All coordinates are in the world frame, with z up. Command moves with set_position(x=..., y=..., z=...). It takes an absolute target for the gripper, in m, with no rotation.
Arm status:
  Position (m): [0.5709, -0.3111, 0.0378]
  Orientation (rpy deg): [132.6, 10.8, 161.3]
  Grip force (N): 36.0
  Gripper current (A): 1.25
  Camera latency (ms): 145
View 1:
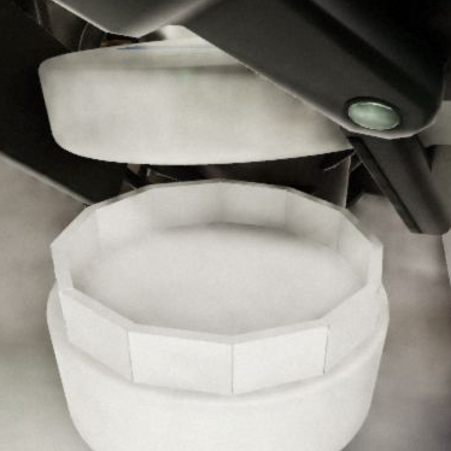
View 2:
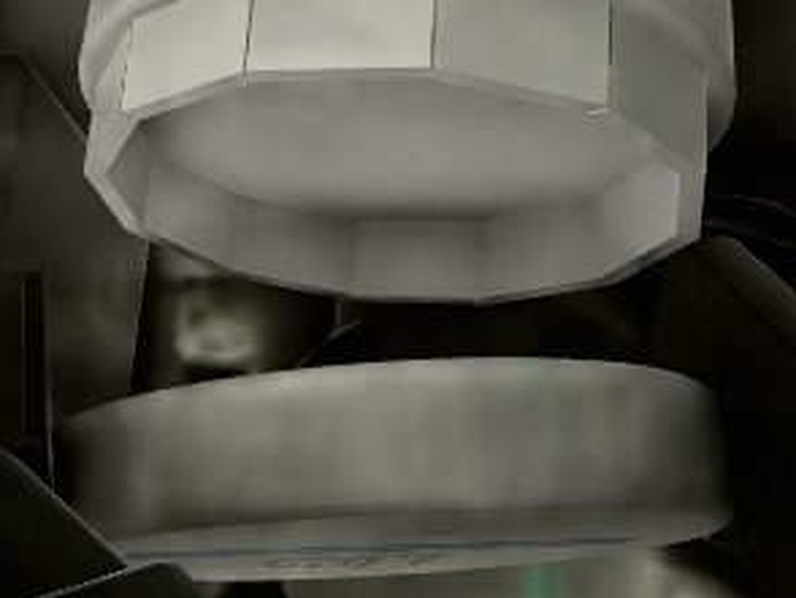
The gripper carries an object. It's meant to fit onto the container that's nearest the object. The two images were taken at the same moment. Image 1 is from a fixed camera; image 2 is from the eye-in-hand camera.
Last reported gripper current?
1.25 A
